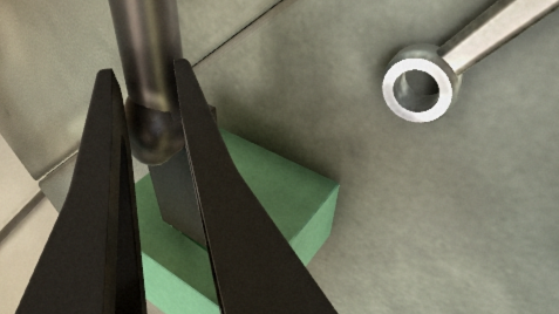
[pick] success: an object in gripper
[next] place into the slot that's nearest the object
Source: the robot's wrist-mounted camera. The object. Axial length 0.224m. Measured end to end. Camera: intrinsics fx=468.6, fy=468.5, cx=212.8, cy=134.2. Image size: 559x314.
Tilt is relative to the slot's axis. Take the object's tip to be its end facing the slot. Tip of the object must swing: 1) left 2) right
1
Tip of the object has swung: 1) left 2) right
2
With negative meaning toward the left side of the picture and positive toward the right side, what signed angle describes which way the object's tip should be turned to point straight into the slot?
-3°
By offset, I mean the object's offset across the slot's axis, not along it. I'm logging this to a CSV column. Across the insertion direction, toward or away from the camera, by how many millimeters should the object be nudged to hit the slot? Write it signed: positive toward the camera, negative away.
-5.9
